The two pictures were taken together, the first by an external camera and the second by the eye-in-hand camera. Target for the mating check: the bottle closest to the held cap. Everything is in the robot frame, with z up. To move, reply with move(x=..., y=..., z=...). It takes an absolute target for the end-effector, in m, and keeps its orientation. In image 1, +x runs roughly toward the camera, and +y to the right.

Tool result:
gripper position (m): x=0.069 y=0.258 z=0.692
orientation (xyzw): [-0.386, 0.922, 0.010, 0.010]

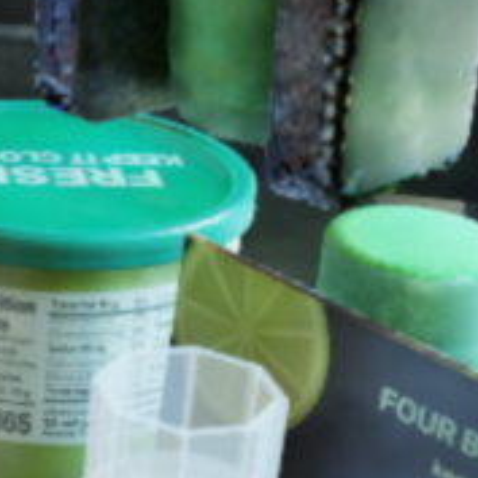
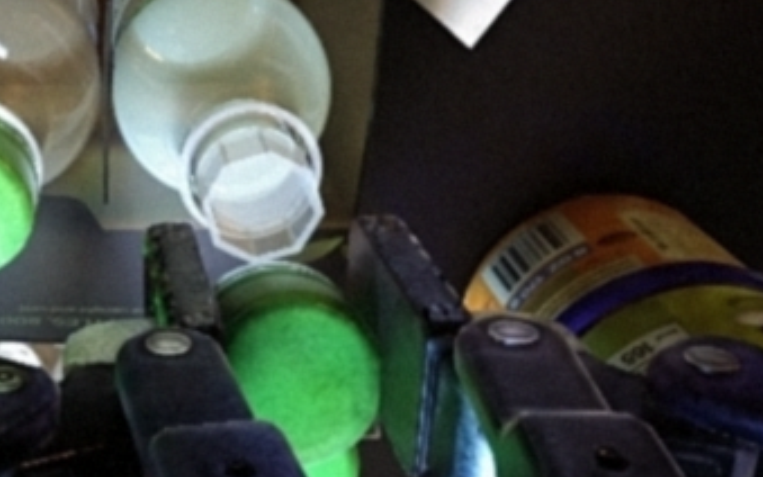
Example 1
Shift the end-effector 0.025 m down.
move(x=0.069, y=0.258, z=0.667)
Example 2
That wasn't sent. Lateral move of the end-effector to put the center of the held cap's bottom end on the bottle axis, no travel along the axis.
move(x=0.073, y=0.250, z=0.692)
